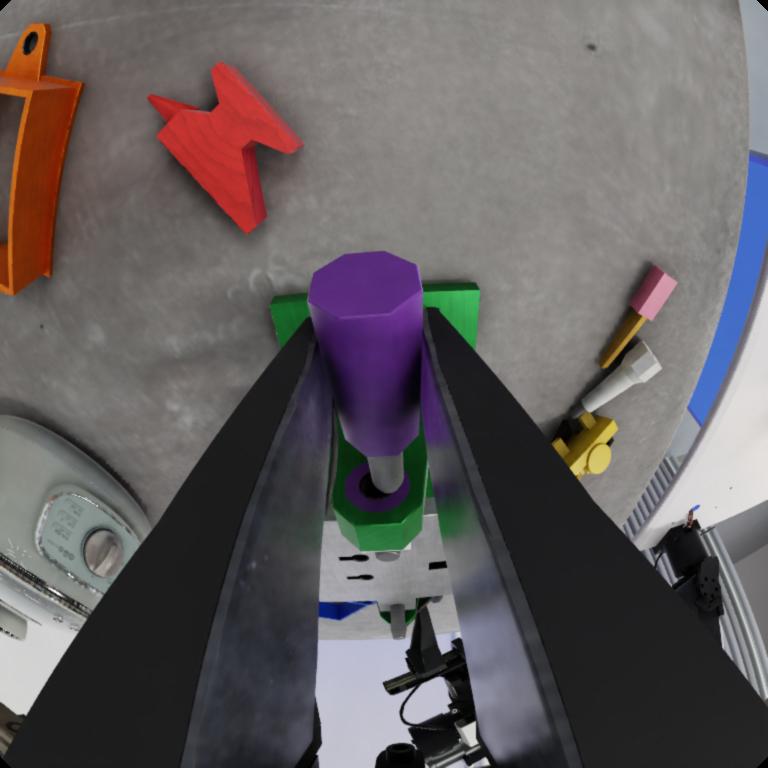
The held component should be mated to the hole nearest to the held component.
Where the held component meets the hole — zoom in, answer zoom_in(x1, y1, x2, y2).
zoom_in(290, 380, 450, 540)
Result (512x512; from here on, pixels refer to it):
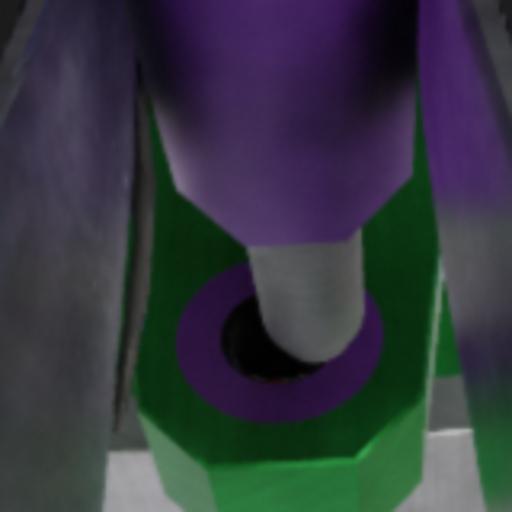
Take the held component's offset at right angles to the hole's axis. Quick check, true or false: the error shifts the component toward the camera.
True
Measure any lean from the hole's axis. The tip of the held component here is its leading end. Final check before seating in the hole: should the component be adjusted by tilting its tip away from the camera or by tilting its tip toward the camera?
It should be adjusted by tilting its tip 13.5° toward the camera.
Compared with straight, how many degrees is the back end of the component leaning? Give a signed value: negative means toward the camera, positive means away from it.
-13.5°
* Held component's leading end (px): [315, 330]
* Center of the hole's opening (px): [279, 336]
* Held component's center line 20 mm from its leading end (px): [301, 215]
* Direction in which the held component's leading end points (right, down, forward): [0.06, 0.62, 0.78]
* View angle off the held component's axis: 22.9°
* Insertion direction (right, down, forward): [0.08, 0.78, 0.62]
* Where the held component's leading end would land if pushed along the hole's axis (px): [319, 362]
